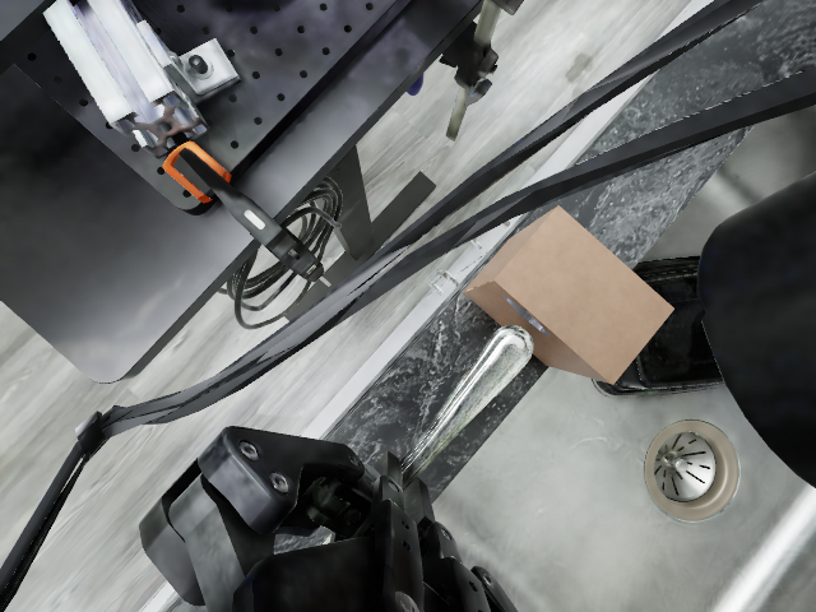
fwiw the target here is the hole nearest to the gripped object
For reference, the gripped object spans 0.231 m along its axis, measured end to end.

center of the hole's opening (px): [526, 316]
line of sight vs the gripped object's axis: 78°
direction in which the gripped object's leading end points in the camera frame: [0.66, -0.75, 0.04]
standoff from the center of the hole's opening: 0.9 cm

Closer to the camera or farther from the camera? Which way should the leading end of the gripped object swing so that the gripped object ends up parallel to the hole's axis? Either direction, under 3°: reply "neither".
neither

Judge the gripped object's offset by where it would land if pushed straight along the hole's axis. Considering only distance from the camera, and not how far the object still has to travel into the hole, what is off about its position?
It is too close to the camera

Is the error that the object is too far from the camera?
No

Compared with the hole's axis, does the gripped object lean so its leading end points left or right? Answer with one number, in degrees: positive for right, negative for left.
0

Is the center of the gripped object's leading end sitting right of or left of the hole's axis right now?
right

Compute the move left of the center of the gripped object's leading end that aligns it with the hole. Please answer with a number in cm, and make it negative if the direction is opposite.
0.4
